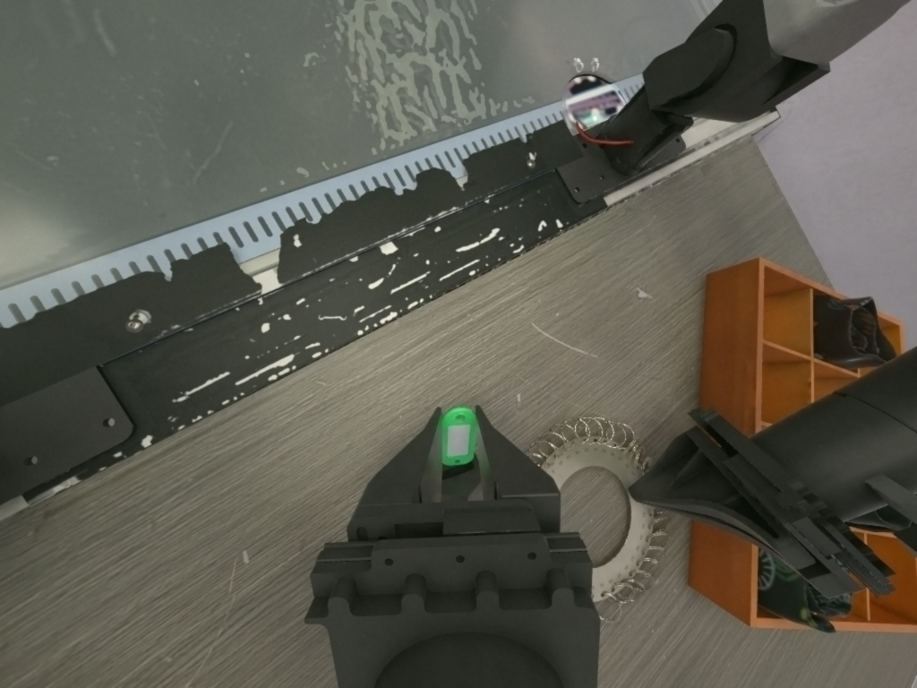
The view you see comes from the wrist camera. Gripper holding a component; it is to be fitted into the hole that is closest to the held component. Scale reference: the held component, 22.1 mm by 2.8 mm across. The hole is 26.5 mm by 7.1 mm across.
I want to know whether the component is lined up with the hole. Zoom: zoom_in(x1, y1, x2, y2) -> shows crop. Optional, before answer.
zoom_in(400, 390, 520, 510)
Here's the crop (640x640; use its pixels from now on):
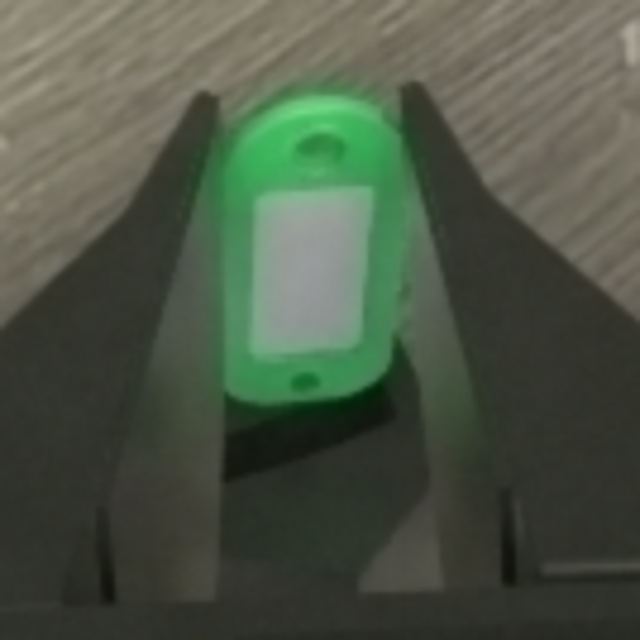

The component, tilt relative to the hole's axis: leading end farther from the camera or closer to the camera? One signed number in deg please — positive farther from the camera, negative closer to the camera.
0

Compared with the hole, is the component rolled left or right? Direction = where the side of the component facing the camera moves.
Left

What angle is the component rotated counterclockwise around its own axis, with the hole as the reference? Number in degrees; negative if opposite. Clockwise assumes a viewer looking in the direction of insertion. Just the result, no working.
-12

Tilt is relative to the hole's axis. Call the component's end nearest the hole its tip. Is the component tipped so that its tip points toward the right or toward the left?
Its tip points toward the left.

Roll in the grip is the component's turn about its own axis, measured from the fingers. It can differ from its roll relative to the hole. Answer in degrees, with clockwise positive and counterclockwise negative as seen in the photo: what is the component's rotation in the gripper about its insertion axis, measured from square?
-7°

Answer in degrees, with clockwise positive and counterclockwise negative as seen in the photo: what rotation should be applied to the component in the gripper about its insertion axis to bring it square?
+7°

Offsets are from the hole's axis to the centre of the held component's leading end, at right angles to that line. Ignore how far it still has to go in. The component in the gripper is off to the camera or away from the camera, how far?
To the camera, 3.0 mm.

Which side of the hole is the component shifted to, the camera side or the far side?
The camera side, 3.0 mm.
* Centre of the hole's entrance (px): [299, 433]
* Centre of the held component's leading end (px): [301, 395]
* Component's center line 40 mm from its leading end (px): [316, 165]
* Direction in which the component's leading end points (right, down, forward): [-0.04, 0.86, 0.50]
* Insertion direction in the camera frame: [0.05, 0.86, 0.50]
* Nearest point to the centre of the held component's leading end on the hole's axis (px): [294, 375]
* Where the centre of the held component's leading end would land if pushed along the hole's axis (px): [306, 453]
